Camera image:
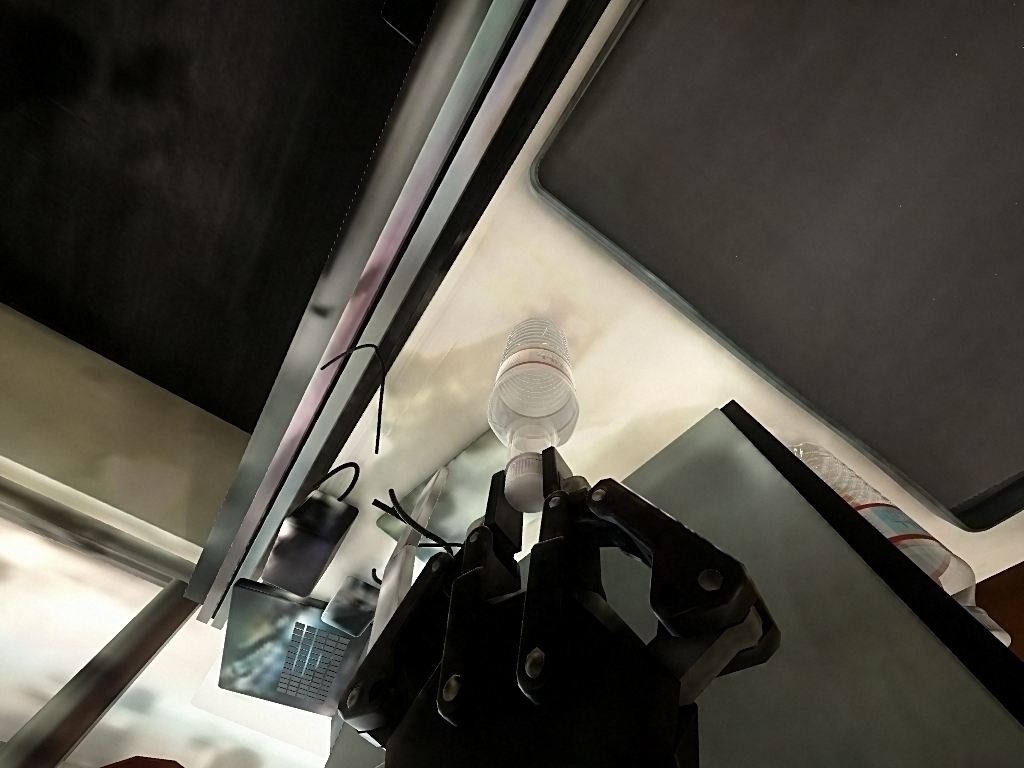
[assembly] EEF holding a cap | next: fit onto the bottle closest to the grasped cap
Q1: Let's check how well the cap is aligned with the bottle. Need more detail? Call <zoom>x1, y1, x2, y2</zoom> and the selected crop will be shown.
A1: <zoom>480, 420, 590, 530</zoom>
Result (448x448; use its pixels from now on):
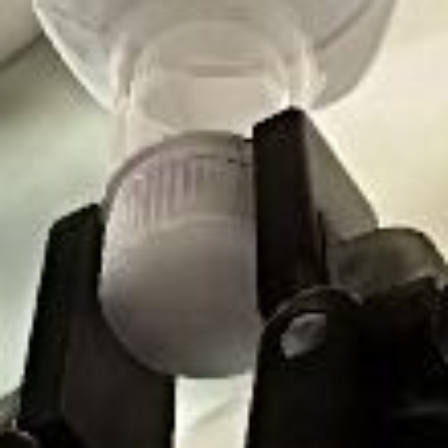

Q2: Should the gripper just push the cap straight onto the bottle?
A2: Not yet. Shift the cap 4 mm toward the viewer. Then push it straight on.
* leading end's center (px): (206, 214)
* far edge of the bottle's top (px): (204, 209)
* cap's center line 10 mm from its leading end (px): (205, 267)
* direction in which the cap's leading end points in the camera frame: [0.05, -0.43, 0.90]
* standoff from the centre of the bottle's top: 10 mm
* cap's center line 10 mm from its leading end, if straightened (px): (203, 267)
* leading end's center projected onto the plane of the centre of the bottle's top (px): (208, 165)
